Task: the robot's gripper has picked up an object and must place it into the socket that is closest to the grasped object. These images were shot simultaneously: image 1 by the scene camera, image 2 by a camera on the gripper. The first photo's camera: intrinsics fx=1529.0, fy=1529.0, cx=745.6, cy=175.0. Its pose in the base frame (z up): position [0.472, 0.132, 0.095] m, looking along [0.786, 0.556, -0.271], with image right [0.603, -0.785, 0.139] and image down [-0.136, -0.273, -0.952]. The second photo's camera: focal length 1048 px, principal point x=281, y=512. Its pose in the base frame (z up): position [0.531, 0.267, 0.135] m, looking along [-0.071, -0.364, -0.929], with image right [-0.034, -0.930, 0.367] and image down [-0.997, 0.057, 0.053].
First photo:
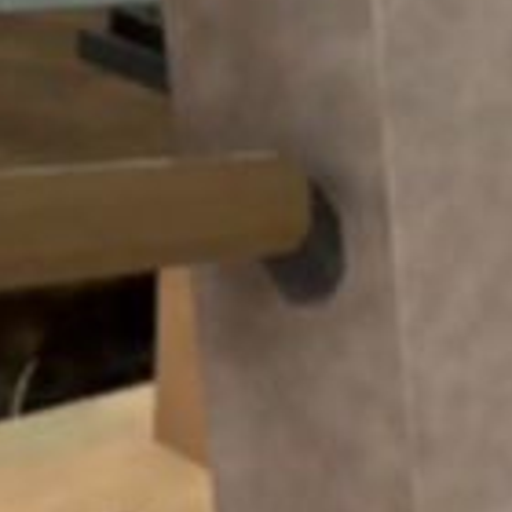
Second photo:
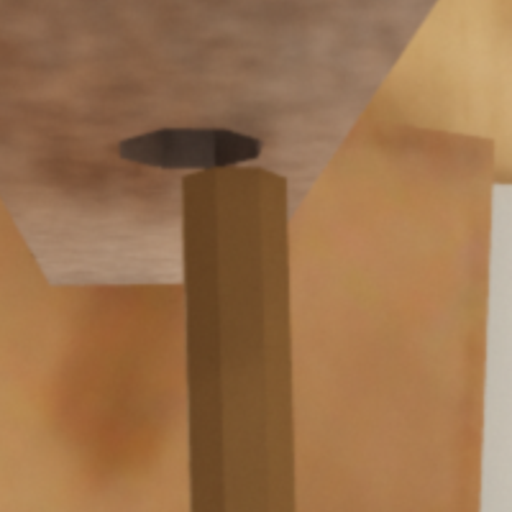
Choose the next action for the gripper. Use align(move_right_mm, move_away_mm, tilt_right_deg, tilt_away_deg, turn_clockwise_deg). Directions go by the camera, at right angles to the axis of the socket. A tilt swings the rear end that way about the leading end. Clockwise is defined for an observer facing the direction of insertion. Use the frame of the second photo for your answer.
align(-3.4, 4.1, 1, 4, 0)
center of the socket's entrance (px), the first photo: x=300, y=241
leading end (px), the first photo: x=280, y=202
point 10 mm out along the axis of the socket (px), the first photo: x=203, y=261
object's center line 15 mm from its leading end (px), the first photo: x=118, y=218
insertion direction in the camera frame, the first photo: [0.60, -0.14, 0.79]
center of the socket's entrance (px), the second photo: x=190, y=149
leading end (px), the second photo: x=232, y=183
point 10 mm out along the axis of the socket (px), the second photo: x=195, y=267
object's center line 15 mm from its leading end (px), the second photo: x=237, y=364
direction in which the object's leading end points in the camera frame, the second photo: [-0.03, -1.00, 0.00]
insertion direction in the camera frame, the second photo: [-0.03, -1.00, -0.07]
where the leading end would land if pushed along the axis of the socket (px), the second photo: x=231, y=135
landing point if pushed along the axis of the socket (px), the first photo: x=317, y=195
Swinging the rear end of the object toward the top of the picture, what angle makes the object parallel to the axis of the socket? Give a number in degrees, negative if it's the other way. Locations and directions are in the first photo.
-4
